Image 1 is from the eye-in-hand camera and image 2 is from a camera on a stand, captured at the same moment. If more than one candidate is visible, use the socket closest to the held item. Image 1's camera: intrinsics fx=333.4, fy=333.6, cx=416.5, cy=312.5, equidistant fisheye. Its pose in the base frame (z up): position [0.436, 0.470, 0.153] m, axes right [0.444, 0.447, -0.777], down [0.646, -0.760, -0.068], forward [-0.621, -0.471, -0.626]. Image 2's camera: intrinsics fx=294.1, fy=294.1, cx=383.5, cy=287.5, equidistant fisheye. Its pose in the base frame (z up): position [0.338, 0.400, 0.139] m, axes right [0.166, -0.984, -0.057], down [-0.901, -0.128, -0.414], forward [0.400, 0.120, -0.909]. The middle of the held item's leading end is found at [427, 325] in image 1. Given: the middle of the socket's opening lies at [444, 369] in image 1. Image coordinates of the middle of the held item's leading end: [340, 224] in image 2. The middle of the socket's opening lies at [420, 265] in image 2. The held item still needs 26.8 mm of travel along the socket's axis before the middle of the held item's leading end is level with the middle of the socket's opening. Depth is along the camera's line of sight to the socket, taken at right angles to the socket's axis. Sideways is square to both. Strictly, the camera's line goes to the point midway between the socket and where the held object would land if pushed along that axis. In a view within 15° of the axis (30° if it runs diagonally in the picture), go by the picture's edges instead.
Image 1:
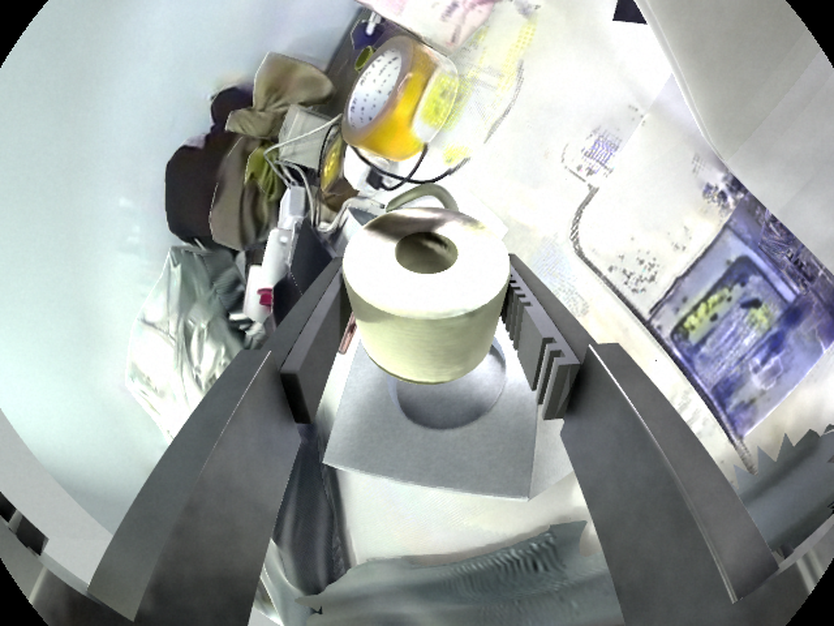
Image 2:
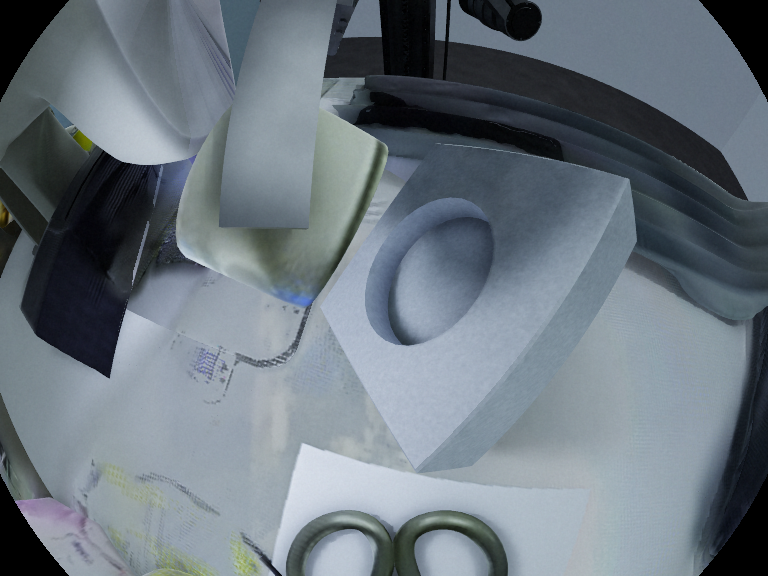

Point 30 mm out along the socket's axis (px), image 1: [423, 328]
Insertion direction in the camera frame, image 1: [0.28, 0.56, 0.78]
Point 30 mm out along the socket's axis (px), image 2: [337, 207]
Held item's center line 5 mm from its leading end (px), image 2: [321, 215]
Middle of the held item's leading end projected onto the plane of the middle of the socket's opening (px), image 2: [414, 273]
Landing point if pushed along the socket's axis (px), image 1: [445, 362]

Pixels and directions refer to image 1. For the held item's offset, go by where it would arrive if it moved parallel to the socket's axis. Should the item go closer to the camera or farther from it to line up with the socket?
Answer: Closer

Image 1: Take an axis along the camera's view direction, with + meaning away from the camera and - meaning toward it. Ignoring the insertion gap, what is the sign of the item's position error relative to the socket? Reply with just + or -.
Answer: +

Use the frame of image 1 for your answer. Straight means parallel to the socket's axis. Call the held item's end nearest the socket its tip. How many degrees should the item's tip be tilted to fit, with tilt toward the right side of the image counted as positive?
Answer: 15°

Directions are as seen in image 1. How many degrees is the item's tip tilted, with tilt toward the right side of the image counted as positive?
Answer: -15°

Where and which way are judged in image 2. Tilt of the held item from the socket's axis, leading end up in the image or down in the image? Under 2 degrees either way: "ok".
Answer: Up
